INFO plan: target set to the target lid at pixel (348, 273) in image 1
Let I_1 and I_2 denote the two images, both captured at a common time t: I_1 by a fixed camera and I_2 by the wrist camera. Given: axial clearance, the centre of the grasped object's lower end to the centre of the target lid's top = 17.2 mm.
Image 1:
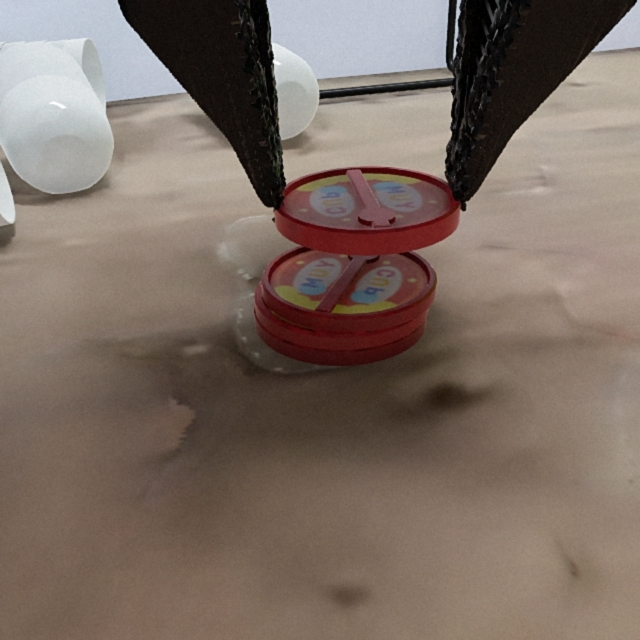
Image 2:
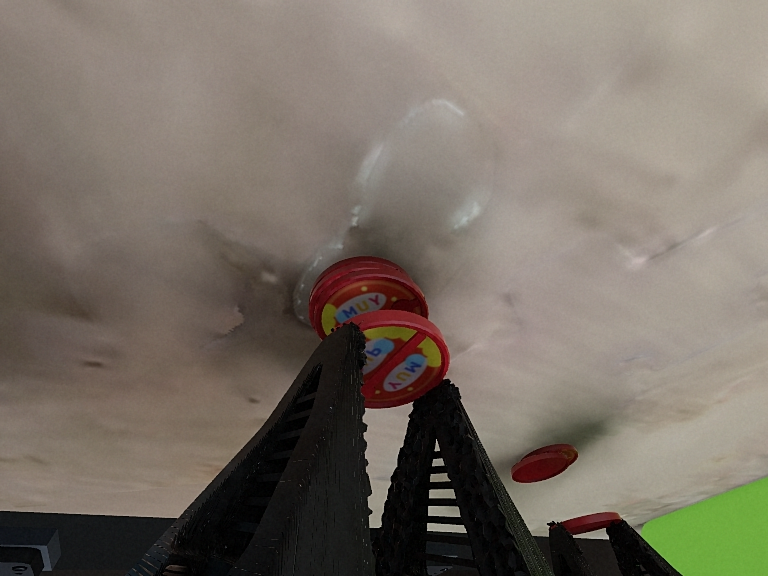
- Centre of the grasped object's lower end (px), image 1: [366, 217]
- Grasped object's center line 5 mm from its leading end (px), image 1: [366, 199]
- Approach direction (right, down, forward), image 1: [0.02, 0.86, 0.51]
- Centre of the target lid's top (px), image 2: [372, 322]
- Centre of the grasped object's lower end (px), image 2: [383, 358]
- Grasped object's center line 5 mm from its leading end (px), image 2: [385, 368]
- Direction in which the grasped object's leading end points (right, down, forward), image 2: [-0.10, -0.58, 0.81]
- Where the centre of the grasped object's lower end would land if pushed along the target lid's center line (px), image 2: [380, 328]
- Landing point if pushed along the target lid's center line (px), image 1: [365, 273]

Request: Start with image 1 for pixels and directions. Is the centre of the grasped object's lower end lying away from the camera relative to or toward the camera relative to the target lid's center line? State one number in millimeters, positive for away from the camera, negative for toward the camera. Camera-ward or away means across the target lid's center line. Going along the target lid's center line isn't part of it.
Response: 0.0

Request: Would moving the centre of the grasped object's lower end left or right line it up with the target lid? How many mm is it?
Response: Left, 4.9 mm

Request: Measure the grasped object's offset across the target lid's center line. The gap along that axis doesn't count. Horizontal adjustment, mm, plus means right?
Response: -4.9 mm

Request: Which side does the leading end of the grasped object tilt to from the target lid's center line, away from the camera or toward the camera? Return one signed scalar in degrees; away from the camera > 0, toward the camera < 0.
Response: -1

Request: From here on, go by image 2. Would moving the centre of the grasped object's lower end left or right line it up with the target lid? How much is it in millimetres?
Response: Left, 3.1 mm

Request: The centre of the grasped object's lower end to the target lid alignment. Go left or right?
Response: Left

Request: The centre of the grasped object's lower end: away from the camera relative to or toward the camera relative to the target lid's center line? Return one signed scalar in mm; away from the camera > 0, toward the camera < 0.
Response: 3.8

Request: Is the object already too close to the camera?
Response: No
